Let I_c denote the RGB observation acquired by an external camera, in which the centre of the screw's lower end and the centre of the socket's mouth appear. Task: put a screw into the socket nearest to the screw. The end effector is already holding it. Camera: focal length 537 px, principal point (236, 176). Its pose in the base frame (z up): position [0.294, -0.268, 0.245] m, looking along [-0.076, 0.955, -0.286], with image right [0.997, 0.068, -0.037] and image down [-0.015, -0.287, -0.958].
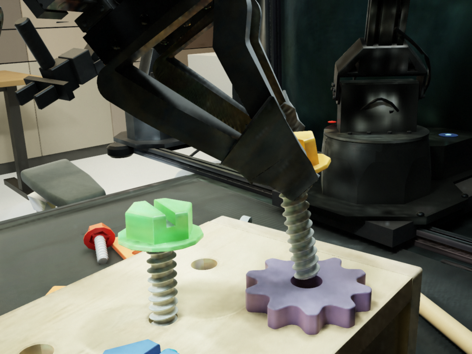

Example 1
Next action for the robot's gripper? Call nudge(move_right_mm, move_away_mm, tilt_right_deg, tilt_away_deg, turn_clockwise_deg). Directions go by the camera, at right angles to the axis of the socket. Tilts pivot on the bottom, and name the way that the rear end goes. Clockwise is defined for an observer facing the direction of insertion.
nudge(0.0, -0.3, 9, -1, 0)
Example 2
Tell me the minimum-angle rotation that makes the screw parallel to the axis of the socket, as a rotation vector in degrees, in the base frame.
[1, 9, 0]
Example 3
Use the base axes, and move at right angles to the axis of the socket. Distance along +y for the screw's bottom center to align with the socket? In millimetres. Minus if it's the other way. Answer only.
-0.3
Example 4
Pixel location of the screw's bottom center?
(306, 275)
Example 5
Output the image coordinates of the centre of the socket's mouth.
(306, 280)
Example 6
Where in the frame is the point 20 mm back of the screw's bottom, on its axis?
(298, 231)
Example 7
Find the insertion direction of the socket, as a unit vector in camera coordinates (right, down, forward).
[0.04, 0.96, 0.29]
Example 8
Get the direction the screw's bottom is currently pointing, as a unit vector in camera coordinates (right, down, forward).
[0.19, 0.95, 0.25]
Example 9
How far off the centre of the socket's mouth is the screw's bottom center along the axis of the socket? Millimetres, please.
2.3 mm
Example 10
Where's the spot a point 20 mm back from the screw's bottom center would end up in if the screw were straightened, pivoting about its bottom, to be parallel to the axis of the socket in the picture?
(306, 231)
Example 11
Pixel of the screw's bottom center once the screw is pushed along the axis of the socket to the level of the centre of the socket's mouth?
(306, 280)
